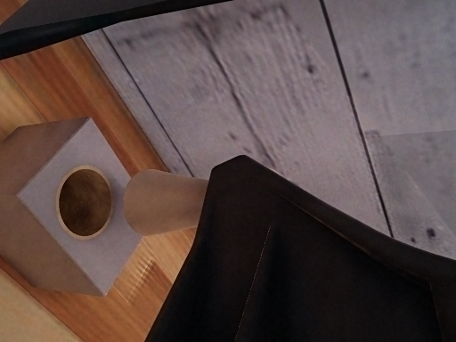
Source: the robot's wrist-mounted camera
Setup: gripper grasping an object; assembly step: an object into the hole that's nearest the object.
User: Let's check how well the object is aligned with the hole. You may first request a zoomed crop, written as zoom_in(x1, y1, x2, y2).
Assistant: zoom_in(0, 60, 250, 310)
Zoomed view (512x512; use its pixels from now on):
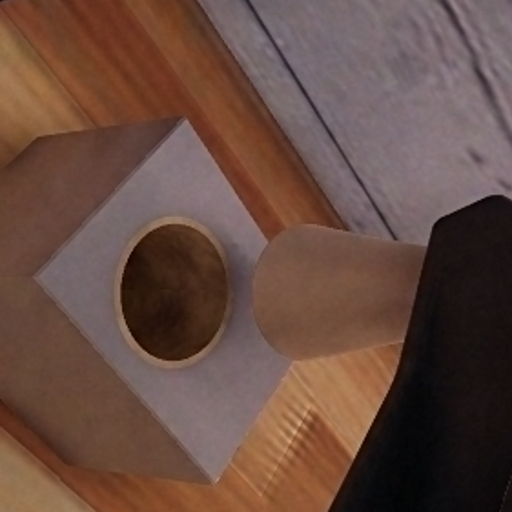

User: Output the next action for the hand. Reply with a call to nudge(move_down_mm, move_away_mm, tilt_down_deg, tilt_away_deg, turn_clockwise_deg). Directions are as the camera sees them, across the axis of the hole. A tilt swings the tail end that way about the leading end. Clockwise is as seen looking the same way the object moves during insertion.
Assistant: nudge(-0.2, -8.4, 0, 10, 0)
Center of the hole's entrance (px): (177, 292)
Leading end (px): (306, 292)
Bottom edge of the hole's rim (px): (176, 361)
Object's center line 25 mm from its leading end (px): (406, 291)
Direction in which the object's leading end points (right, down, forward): [-0.75, 0.05, 0.66]
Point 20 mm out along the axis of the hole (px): (258, 291)

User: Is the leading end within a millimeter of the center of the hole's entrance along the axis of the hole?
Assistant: No
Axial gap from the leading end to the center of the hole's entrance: 23 mm
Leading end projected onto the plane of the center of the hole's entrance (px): (212, 293)
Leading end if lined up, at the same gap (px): (272, 291)
